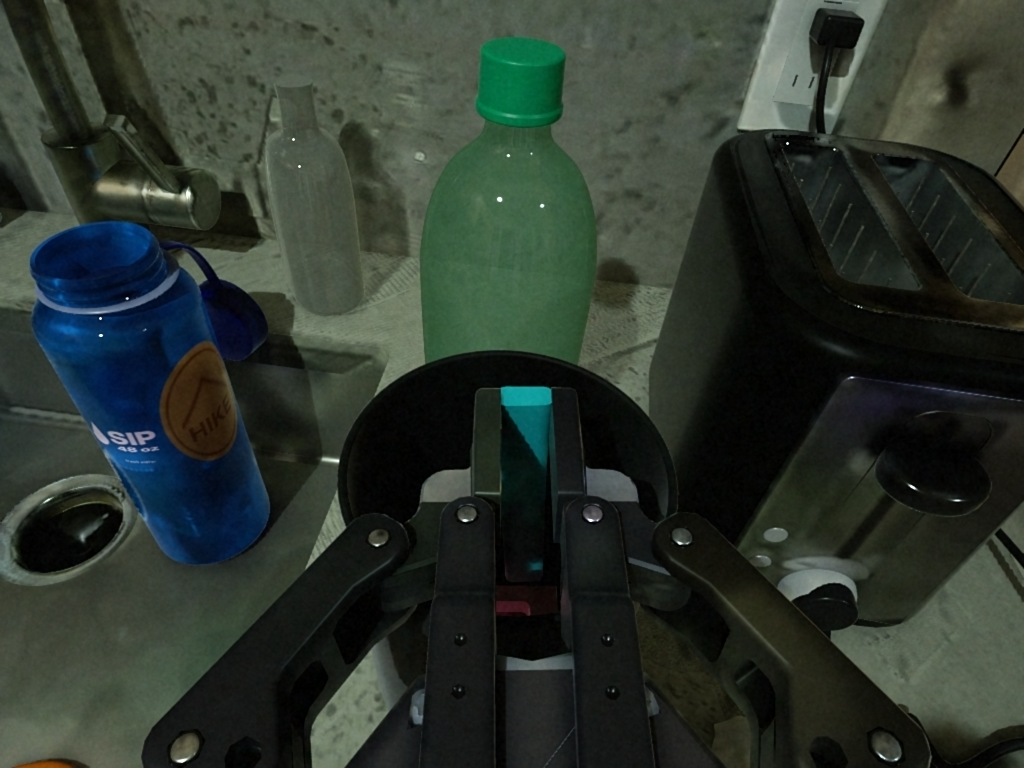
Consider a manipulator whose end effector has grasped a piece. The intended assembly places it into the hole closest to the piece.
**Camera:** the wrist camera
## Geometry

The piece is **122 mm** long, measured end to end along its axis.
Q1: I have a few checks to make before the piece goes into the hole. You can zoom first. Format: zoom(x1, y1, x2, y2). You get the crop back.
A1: zoom(400, 480, 610, 690)
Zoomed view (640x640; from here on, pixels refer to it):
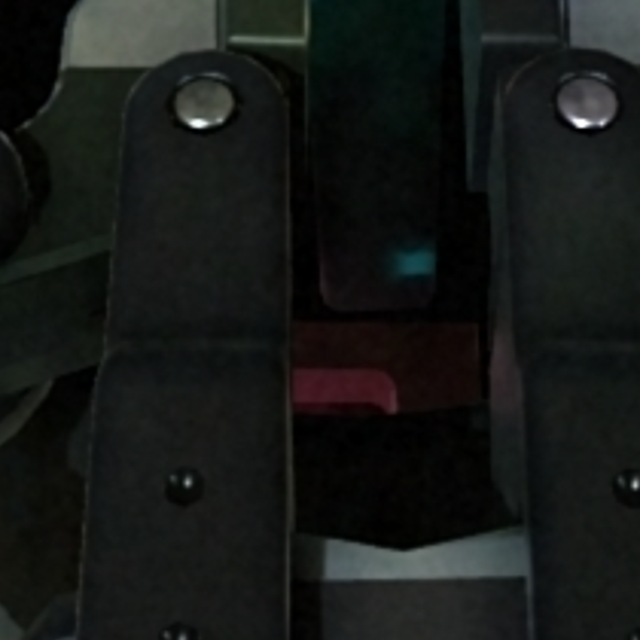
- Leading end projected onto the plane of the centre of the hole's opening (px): [366, 382]
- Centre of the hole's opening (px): [335, 401]
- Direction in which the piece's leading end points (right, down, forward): [0.01, 0.63, 0.78]
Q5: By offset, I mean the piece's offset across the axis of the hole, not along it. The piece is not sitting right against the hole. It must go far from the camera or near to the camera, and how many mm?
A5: Near to the camera, by 3.5 mm.
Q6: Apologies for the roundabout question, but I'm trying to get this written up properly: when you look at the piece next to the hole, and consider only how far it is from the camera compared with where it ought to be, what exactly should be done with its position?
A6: Move it closer to the camera
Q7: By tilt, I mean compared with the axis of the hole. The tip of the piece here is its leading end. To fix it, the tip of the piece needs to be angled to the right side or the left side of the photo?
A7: It needs to be angled to the left side.
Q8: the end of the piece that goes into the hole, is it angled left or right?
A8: right
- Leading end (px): [378, 283]
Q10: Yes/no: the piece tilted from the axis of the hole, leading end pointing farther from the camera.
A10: Yes
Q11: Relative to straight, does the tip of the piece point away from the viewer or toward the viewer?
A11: away
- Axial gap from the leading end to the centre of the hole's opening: 29.0 mm
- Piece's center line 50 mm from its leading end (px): [379, 117]
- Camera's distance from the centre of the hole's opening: 30.0 cm
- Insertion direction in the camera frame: [-0.05, 0.72, 0.69]
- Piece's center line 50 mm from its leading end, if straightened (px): [402, 72]
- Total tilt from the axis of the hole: 8 degrees
